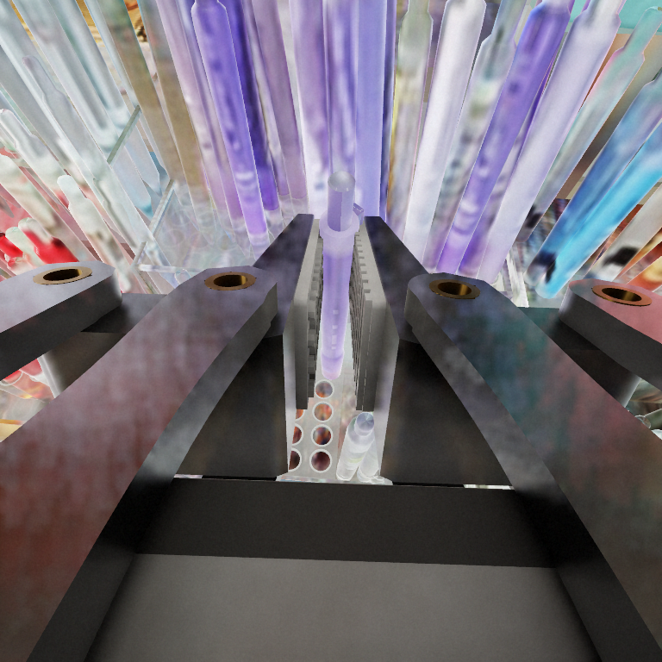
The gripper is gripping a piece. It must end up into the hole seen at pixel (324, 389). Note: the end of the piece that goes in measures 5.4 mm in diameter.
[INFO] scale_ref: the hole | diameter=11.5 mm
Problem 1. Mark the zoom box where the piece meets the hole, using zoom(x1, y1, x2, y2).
zoom(280, 340, 380, 440)
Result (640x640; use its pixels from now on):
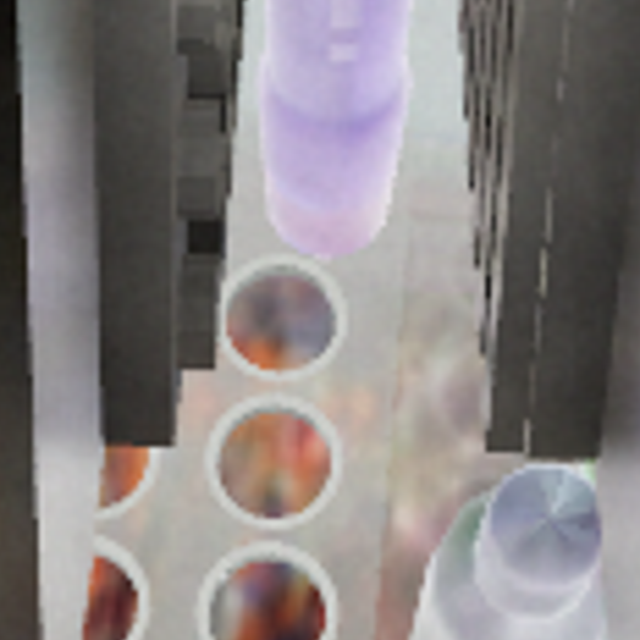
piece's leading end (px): x=324, y=253
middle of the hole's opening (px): x=280, y=317
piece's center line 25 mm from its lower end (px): x=329, y=163
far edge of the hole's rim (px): x=281, y=264
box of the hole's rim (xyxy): [224, 264, 336, 371]
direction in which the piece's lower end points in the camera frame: [-0.02, 0.41, 0.91]
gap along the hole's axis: 30.9 mm
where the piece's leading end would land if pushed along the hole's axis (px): x=320, y=363
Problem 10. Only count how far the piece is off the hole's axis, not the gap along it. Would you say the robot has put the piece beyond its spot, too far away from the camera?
No
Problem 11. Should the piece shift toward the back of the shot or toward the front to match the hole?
Toward the back
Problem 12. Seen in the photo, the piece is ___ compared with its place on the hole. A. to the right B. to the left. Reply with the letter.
A
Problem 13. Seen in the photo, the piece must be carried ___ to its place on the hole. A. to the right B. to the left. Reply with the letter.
B
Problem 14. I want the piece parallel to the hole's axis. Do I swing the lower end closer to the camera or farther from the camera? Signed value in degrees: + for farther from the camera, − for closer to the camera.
-4.3
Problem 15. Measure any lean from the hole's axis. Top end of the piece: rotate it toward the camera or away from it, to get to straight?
Away
